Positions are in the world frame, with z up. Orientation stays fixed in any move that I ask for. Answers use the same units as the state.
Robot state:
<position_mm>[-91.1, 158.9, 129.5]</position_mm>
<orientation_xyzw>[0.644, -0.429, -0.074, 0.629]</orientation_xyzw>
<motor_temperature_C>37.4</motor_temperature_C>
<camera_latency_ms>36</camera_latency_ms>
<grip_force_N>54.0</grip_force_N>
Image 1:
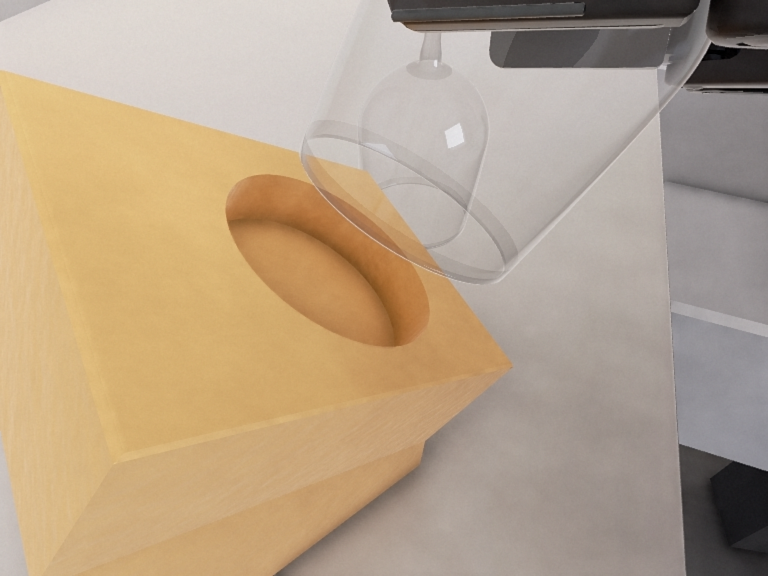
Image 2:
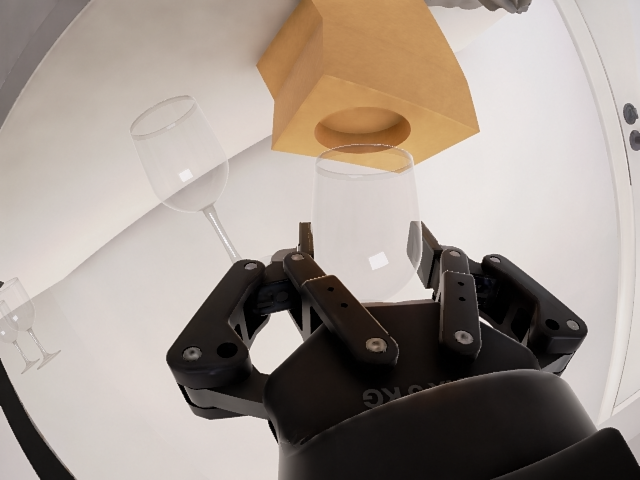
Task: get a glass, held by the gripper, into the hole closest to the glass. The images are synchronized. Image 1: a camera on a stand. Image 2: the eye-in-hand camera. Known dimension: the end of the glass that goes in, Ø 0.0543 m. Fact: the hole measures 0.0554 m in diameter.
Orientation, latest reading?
[0.644, -0.429, -0.074, 0.629]

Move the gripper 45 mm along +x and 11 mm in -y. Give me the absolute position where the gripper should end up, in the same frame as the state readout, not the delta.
[-46.1, 147.9, 129.5]
